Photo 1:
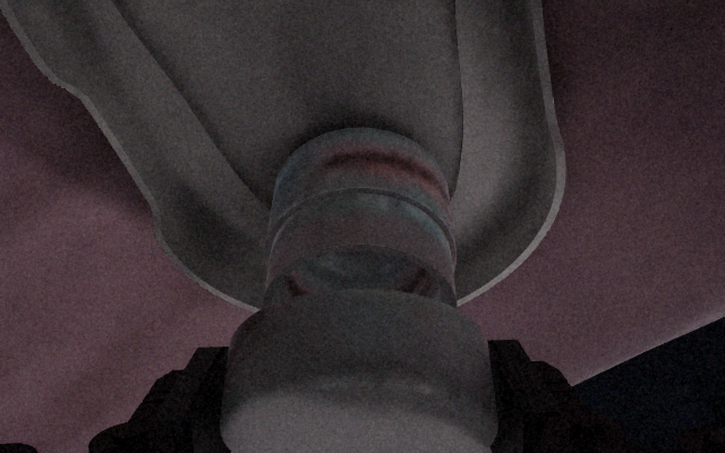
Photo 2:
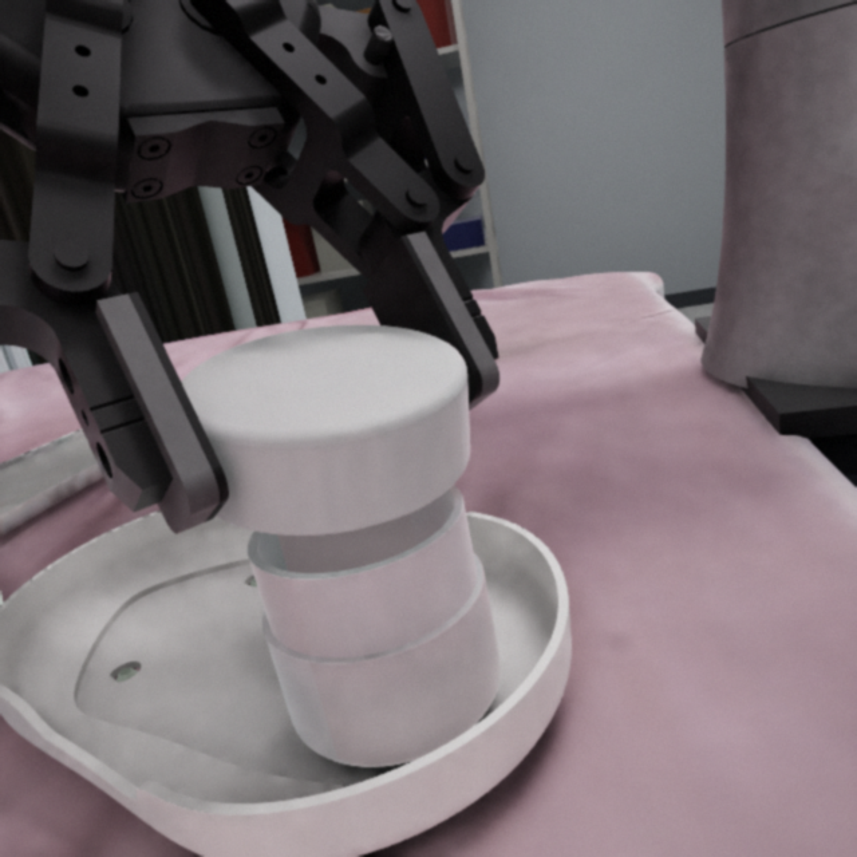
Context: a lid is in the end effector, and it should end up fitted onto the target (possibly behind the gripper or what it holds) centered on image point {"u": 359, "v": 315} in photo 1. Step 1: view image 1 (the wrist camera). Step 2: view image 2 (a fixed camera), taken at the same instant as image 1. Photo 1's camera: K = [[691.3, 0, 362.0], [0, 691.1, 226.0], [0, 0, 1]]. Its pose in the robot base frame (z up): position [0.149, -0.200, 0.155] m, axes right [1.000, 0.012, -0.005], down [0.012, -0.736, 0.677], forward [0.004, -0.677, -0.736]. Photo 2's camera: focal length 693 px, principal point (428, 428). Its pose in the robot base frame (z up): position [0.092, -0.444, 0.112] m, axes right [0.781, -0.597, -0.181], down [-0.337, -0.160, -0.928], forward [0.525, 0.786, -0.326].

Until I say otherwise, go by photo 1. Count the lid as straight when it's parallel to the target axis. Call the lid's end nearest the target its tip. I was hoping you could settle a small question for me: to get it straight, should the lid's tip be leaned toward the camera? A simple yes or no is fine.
No
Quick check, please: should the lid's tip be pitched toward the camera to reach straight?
No
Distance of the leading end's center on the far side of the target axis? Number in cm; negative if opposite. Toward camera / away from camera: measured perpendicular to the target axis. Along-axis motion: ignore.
-0.25
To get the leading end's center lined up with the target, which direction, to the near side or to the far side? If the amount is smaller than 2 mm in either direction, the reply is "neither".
Far side
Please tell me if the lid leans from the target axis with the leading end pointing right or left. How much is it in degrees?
Left, 0.9°
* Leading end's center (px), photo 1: (358, 355)
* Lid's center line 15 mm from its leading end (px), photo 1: (359, 422)
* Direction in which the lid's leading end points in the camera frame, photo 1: [-0.01, -0.80, 0.60]
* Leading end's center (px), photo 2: (334, 456)
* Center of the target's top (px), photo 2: (355, 517)
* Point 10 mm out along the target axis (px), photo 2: (344, 473)
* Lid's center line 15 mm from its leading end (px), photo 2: (324, 388)
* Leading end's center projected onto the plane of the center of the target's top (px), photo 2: (348, 514)
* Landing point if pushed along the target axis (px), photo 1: (359, 308)
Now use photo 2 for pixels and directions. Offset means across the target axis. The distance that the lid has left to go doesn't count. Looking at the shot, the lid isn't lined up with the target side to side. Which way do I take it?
Right
